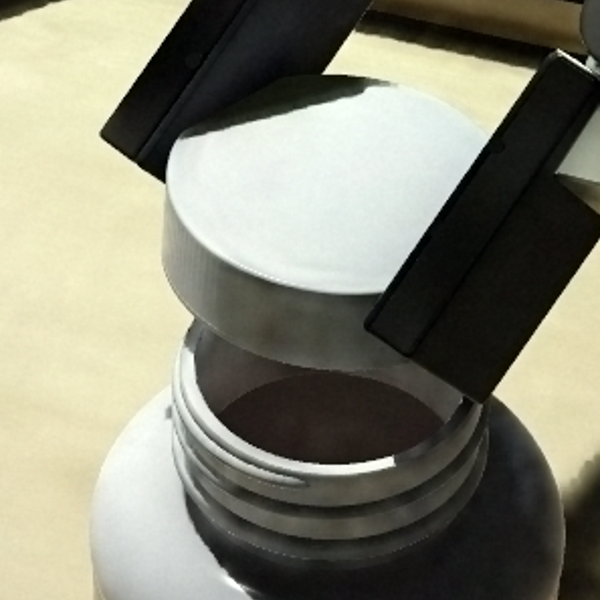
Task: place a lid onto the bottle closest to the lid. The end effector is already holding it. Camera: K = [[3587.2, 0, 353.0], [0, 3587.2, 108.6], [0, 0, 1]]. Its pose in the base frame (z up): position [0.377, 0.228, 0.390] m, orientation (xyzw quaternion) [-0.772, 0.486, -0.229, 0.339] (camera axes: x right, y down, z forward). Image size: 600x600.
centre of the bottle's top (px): (332, 363)
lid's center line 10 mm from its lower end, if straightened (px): (336, 191)
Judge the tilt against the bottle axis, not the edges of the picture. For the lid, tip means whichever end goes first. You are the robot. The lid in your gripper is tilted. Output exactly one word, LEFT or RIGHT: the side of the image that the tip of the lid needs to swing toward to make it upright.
RIGHT
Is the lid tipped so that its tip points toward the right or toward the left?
Its tip points toward the left.
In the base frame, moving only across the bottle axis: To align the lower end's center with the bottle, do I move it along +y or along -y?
-y
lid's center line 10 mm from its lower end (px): (340, 188)
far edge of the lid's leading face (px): (337, 147)
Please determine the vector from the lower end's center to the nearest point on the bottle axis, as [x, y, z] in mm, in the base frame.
[-11.5, -5.2, 0.0]
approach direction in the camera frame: [-0.02, 0.75, 0.66]
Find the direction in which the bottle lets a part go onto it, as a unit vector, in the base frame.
[0.00, 0.00, -1.00]
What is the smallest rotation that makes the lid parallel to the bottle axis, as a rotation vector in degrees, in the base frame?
[-1, -5, 0]
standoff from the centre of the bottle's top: 4.8 mm
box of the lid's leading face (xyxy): [161, 147, 506, 372]
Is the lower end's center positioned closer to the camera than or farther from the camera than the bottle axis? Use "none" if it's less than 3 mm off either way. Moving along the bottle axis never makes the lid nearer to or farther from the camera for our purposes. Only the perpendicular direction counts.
farther
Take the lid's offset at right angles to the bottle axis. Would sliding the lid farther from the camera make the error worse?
Yes
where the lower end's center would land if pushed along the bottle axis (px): (333, 285)
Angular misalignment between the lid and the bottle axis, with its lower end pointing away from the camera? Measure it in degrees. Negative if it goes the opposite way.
-4
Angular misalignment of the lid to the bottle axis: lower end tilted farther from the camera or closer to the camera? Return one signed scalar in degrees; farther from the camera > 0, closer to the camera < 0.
-4
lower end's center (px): (334, 255)
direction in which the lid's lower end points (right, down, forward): [-0.07, 0.79, 0.61]
